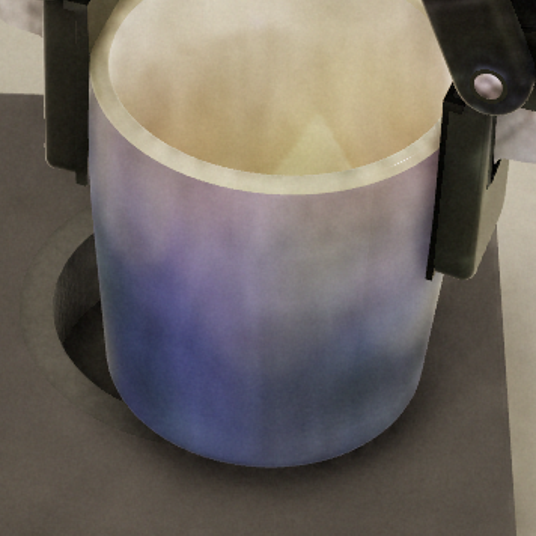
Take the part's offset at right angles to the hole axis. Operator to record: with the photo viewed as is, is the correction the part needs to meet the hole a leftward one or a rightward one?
Leftward
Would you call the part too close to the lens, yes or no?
Yes
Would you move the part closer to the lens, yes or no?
No
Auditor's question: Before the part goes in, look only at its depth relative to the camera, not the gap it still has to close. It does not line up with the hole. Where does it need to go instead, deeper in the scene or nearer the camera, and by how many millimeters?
Deeper in the scene, 15.9 mm
